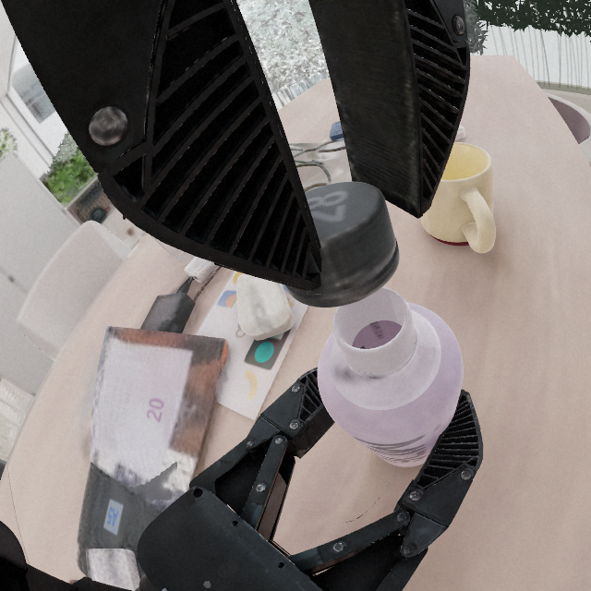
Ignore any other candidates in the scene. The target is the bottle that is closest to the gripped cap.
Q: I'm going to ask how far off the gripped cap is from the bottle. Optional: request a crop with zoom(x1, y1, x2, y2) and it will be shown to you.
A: zoom(240, 170, 470, 400)
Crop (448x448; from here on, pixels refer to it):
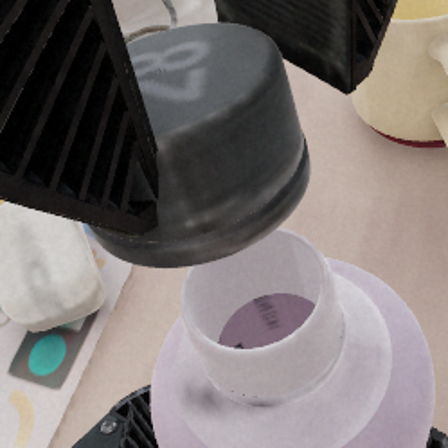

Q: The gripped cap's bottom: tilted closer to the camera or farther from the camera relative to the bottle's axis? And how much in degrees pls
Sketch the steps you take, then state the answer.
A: If it were straight, the gripped cap would be seen about 47° from end-on
It's seen about 54° from end-on
Its top leans 54 - 47 = 7° farther from the camera, so its bottom points closer to the camera
Final answer: 7° closer

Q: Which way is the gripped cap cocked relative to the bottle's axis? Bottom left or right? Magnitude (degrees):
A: 3° left

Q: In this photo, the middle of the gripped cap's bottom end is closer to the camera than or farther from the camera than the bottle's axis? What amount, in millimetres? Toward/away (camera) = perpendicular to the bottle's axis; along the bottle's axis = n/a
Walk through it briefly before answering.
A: Bottom at (197, 185), bottle at (252, 286)
Gap along the axis ≈ 20.5 mm
Pushed straight on, it lands at (234, 271)
Its miss has a component of 21.0 px farther from the camera
Scale that way ≈ 5.11 px/mm
Offset = 21.0 / 5.11 = 4.1 mm
Final answer: 4.1 mm farther

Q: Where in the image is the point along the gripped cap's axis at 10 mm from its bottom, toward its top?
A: (174, 123)

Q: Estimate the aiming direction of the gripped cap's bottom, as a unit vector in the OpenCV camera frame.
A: [0.37, 0.70, 0.61]

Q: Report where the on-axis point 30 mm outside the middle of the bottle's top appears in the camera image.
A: (196, 147)

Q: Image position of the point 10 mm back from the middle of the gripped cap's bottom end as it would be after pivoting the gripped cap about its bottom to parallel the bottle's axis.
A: (172, 130)
